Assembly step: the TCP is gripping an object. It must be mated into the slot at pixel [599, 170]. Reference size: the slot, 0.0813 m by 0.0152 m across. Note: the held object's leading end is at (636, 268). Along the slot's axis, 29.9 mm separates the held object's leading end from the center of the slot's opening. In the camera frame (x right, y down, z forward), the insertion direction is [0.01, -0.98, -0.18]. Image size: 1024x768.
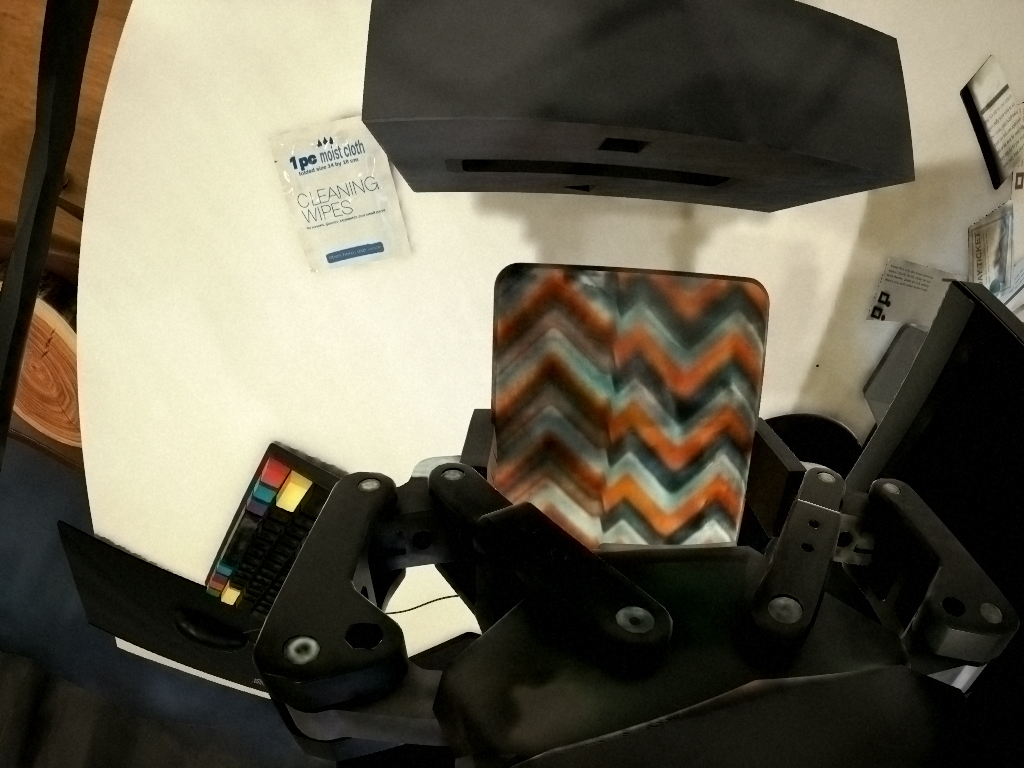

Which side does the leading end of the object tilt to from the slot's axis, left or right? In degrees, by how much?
right, 1°
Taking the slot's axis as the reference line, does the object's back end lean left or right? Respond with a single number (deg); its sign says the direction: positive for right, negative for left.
-1
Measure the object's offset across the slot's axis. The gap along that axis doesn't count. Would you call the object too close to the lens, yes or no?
Yes
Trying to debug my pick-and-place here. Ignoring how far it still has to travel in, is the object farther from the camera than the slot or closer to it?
Closer
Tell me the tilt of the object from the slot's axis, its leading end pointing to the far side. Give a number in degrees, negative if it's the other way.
-1
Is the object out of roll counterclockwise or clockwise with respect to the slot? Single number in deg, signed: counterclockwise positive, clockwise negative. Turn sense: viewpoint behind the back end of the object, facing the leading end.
5
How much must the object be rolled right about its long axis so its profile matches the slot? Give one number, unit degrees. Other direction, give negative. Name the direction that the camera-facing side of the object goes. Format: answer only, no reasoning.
5
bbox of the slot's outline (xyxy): [460, 159, 733, 186]
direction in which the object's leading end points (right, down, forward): [0.03, -0.98, -0.19]
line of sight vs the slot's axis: 76°
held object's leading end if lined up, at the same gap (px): (599, 268)
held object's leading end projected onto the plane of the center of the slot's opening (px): (636, 167)
